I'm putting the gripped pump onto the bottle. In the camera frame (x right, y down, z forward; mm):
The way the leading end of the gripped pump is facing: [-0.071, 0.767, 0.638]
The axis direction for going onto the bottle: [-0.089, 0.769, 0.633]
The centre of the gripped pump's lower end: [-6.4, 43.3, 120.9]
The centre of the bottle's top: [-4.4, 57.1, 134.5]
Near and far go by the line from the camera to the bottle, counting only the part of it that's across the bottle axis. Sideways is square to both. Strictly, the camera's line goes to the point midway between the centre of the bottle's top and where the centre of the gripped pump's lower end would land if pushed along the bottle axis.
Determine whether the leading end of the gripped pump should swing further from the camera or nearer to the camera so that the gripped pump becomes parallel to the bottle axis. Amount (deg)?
Nearer, 0.4°
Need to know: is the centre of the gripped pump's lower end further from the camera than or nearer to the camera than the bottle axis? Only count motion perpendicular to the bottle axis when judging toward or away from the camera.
Nearer
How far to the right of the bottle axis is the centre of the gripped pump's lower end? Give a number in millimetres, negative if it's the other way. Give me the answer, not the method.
-4
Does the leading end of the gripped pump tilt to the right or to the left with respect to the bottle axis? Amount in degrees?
Right, 1.0°
